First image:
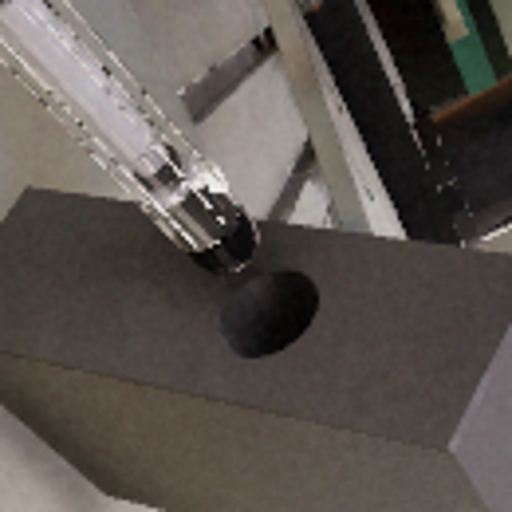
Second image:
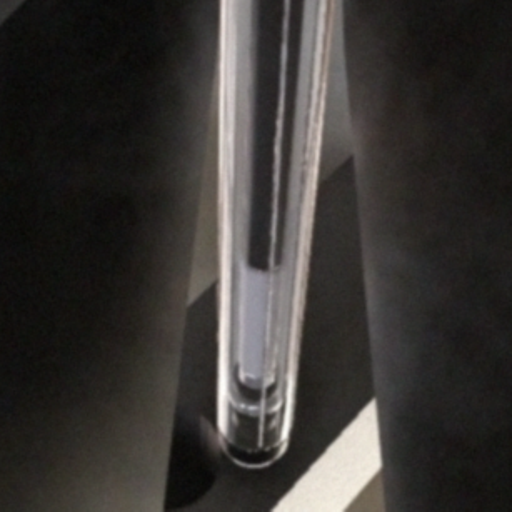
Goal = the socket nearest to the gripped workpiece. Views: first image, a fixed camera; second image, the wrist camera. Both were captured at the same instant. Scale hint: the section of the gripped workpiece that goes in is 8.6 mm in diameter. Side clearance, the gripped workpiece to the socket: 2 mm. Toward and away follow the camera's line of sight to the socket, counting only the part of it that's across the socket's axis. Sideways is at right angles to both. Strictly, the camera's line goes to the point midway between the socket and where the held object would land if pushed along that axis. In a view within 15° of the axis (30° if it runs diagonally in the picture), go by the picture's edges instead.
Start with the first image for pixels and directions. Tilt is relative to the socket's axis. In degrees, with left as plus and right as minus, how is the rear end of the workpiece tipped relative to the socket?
+5°
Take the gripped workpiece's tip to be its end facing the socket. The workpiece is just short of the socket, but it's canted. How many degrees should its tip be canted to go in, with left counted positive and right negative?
+5°
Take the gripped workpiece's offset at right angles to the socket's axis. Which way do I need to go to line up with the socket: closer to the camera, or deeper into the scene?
Closer to the camera.
